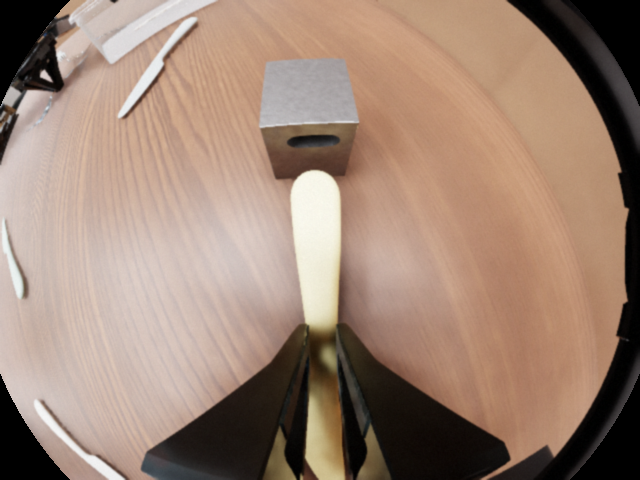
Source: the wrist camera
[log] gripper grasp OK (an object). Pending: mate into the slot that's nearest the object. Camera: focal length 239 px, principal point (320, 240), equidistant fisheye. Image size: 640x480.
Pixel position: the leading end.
(314, 171)
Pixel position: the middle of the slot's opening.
(313, 141)
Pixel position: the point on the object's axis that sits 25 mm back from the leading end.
(316, 222)
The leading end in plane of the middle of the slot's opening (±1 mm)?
no
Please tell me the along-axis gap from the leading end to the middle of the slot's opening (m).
0.008
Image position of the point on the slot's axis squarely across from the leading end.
(314, 156)
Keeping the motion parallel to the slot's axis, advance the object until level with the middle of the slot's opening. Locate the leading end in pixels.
(313, 156)
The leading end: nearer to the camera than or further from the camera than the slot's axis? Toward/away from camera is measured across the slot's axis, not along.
further
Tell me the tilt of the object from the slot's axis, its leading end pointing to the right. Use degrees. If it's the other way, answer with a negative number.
1
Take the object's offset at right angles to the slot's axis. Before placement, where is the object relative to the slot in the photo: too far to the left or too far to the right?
It's too far to the left.
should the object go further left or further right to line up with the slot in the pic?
further right
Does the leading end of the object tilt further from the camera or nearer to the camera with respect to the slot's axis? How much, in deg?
3° nearer
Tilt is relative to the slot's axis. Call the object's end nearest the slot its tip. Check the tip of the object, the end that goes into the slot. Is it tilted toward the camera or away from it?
Toward the camera
